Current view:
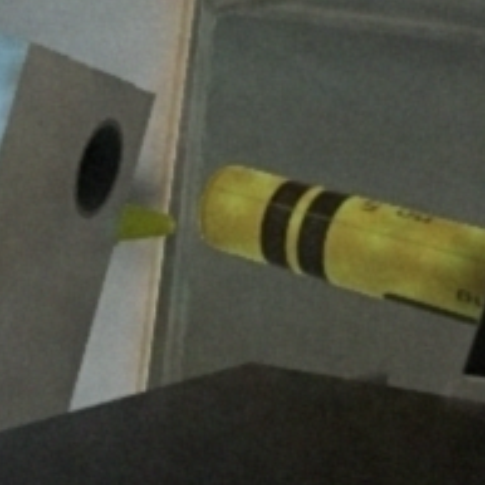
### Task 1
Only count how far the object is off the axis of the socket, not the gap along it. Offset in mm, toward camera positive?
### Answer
4.4 mm

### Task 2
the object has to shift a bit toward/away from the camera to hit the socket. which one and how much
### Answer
away, 4.4 mm

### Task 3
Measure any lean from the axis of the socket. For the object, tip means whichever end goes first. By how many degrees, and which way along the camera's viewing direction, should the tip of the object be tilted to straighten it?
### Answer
13° toward the camera
